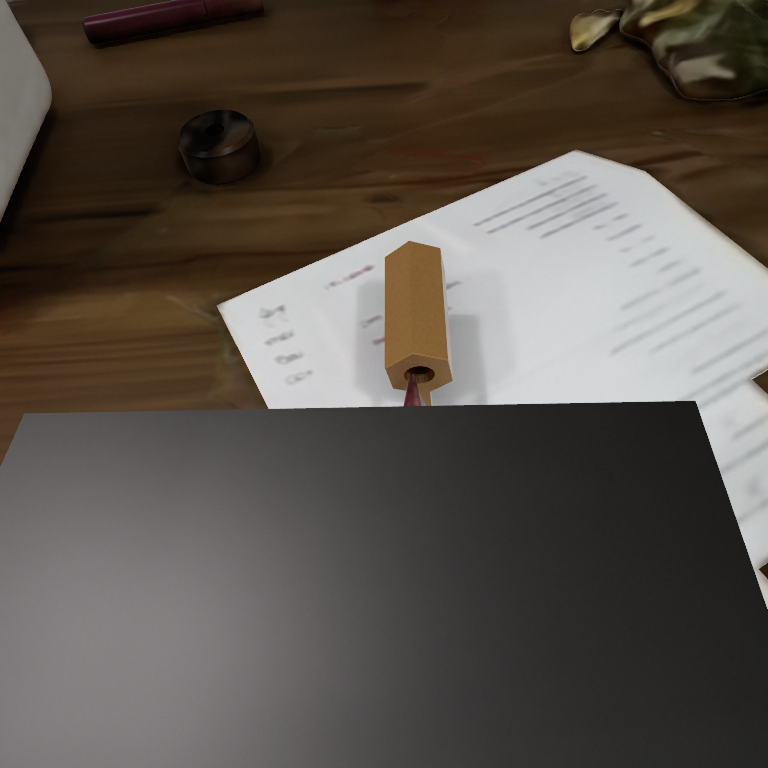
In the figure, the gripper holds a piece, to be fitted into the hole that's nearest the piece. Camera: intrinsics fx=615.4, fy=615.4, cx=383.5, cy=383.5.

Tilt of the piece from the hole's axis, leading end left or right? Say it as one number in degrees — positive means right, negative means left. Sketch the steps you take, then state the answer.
Leading end at [412, 373]
10 mm back along its center line: [412, 400]
If it were straight, that would be at [413, 399]
The difference has a component of 0.6 px left
At about 3.13 px/mm, that's 0.6 / 3.13 = 0.2 mm
Its rear end leans asin(0.2 / 10) = 1° that way, so its leading end points right
Answer: +1

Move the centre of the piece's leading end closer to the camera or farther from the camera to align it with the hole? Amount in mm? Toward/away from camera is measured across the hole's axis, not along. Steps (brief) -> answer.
Leading end at [412, 373], hole at [419, 375]
Gap along the axis ≈ 2.5 mm
Pushed straight in, it lands at [412, 367]
Its miss has a component of 7.6 px closer to the camera
Scale that way ≈ 1.73 px/mm
Offset = 7.6 / 1.73 = 4.4 mm
Answer: farther, 4.4 mm

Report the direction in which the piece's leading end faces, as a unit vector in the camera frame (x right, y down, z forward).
[0.02, -0.86, 0.51]

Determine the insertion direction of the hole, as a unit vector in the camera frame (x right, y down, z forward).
[0.00, -0.83, 0.56]

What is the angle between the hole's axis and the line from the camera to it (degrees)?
55 deg
